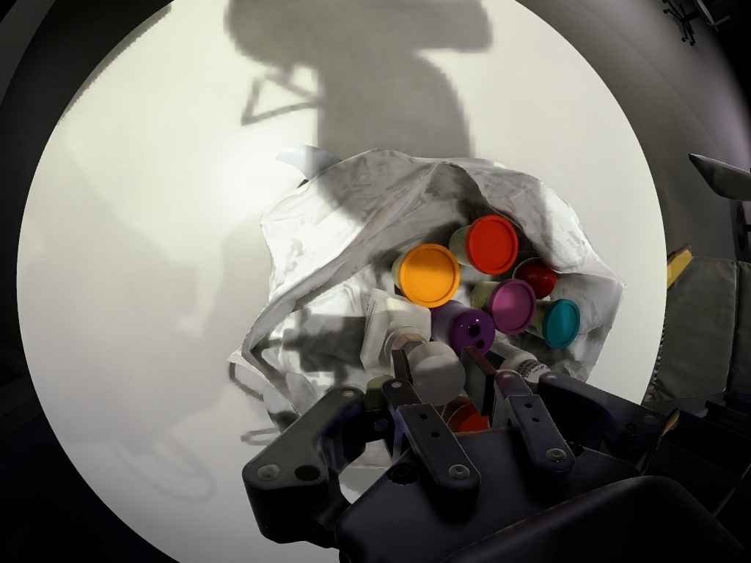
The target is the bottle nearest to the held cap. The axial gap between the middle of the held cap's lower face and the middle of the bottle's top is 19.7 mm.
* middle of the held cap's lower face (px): [431, 367]
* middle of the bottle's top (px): [416, 357]
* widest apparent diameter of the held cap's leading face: 55 px
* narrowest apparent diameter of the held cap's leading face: 48 px
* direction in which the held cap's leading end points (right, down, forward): [-0.02, -0.16, 0.99]
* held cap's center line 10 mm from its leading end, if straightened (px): [437, 373]
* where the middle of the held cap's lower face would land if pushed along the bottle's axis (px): [419, 356]
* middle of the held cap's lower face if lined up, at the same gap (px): [427, 368]
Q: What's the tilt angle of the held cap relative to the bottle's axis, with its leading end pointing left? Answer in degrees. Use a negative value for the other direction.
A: -9.7
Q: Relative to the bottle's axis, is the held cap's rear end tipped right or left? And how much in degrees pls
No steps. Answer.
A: 9.7° left
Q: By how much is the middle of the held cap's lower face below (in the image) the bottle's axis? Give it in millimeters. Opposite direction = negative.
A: -0.6
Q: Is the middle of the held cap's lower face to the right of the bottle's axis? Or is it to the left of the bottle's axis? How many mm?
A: 2.3 mm right
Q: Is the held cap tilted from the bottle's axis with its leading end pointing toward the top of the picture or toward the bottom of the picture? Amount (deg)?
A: 4.6° up
